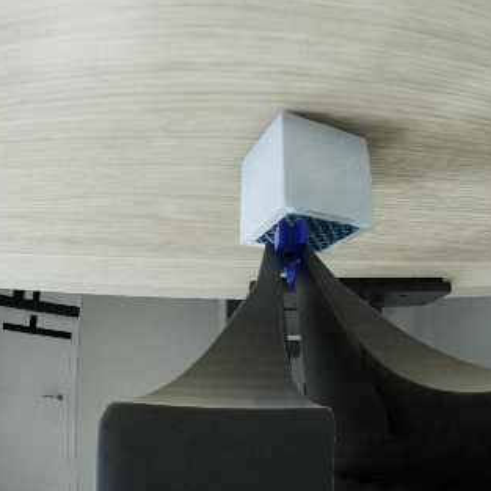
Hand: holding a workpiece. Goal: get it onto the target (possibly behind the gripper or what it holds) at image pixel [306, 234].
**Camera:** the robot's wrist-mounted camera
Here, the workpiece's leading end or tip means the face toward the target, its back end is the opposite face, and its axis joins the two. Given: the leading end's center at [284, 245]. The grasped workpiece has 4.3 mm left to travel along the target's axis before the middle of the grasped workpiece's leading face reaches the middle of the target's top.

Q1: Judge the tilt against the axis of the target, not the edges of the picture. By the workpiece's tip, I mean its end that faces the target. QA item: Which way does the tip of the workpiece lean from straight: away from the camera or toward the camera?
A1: The tip leans 2° away from the camera.
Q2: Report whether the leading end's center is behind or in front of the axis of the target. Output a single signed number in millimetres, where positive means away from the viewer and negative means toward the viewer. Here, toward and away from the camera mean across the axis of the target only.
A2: -1
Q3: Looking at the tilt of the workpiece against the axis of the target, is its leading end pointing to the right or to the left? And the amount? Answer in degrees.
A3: Right, 1 deg
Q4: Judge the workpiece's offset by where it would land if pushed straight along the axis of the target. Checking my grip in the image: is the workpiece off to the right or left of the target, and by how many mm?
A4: Left, 8 mm
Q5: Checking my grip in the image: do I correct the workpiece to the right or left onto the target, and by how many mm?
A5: Right, 8 mm
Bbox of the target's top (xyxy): [238, 204, 379, 256]
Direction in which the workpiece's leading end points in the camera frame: [-0.01, -0.93, 0.38]
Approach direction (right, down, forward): [-0.02, -0.94, 0.35]
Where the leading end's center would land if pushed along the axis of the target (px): [284, 234]
